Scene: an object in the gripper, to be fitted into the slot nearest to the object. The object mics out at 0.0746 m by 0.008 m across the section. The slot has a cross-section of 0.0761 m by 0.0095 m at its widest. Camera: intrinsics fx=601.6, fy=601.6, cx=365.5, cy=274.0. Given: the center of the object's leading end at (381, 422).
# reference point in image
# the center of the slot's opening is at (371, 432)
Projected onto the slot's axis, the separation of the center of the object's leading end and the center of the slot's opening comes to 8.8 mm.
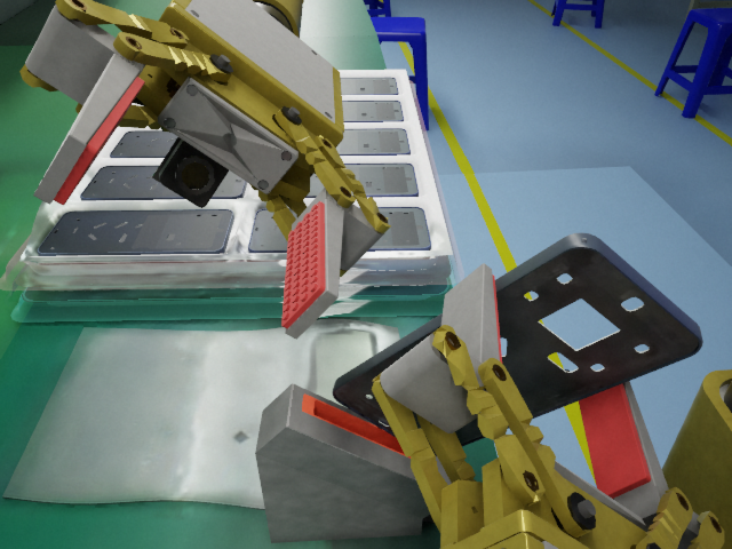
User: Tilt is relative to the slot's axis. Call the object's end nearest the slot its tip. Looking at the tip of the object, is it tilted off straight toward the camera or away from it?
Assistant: Away
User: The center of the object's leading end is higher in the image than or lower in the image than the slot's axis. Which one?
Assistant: higher
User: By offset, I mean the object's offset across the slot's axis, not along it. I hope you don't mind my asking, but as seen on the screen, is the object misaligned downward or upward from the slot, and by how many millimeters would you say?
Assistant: Upward, 1.3 mm
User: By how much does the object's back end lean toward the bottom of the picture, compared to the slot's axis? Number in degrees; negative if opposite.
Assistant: 7
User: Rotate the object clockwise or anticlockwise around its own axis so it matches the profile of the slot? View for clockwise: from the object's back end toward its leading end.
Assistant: anticlockwise
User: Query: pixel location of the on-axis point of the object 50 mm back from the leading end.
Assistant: (442, 391)
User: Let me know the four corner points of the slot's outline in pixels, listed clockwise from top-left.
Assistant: (314, 399), (423, 448), (424, 463), (313, 414)
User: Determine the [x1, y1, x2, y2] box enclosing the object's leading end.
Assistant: [331, 386, 427, 456]
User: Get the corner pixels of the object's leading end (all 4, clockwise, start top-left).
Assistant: (335, 386), (427, 443), (425, 456), (331, 398)
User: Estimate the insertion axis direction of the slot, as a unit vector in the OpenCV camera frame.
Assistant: [-0.60, 0.59, 0.54]
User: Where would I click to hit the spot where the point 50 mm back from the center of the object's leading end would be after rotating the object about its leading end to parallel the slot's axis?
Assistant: (442, 376)
